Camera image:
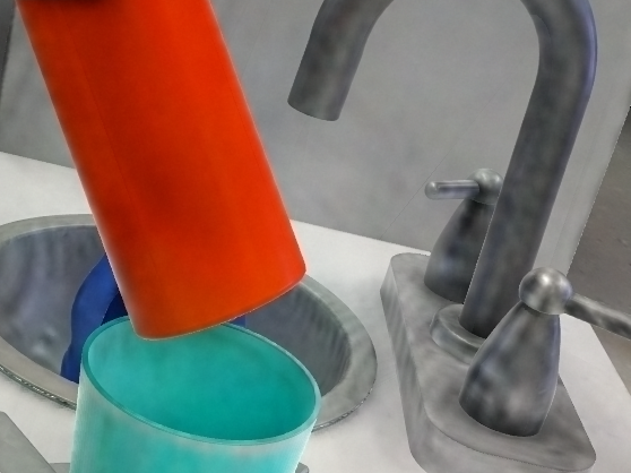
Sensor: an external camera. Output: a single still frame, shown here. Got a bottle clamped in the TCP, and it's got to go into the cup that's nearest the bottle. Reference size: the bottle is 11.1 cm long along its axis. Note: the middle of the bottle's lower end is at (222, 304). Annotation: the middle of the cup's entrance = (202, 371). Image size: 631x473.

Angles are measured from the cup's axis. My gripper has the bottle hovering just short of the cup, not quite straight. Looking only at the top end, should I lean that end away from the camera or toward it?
Toward the camera.

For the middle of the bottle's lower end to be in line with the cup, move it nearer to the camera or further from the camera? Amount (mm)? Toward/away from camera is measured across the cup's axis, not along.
0 mm

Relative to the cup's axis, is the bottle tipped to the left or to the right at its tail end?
left

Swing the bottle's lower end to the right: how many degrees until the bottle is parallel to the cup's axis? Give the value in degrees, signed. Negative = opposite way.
-35
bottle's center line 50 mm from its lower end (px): (129, 63)
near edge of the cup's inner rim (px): (186, 433)
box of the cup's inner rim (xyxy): [89, 314, 314, 439]
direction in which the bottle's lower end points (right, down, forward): [0.36, 0.93, 0.09]
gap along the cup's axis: 16 mm
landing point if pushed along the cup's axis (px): (204, 373)
